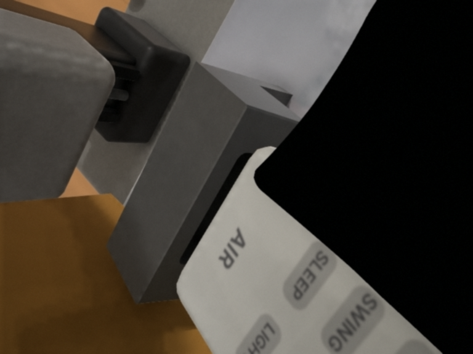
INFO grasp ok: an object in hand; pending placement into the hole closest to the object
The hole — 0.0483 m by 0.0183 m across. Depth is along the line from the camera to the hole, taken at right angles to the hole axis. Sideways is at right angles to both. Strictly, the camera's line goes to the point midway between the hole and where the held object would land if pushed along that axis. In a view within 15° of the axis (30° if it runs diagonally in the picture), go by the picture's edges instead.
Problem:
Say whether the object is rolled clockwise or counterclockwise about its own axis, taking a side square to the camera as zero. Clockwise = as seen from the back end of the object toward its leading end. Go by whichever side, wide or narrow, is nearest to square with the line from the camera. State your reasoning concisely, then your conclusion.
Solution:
Across its leading end, its midline runs from (194, 280) to (276, 148)
Square to the camera, that would run from (166, 274) to (297, 164)
So it's rolled about 30° counterclockwise
Answer: counterclockwise

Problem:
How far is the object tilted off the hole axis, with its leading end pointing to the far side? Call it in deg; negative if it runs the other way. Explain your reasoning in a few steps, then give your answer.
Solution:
If it were straight, the object would be seen about 55° from end-on
It's seen about 56° from end-on
Its back end leans 56 - 55 = 1° to the far side, so its leading end points to the near side
Answer: -1

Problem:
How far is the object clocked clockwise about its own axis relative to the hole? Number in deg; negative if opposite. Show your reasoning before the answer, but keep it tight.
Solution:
Across its leading end, its midline runs from (194, 280) to (276, 148)
Matched to the hole, that would run from (195, 280) to (275, 148)
So it's rolled about 1° clockwise
Answer: 1

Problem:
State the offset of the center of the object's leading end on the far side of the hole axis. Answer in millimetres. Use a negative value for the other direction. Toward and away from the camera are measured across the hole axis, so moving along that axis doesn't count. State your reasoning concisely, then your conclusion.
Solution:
Leading end at (232, 218), hole at (227, 212)
Gap along the axis ≈ 25.5 mm
Pushed straight in, it lands at (186, 163)
Its miss has a component of 63.2 px to the near side
Scale that way ≈ 1.99 px/mm
Offset = 63.2 / 1.99 = 31.8 mm
Answer: -31.8

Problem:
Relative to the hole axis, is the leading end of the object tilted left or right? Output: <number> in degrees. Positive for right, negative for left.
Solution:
0
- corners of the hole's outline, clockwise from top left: (241, 151), (278, 159), (214, 263), (176, 265)
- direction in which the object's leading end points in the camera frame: [-0.54, -0.57, 0.62]
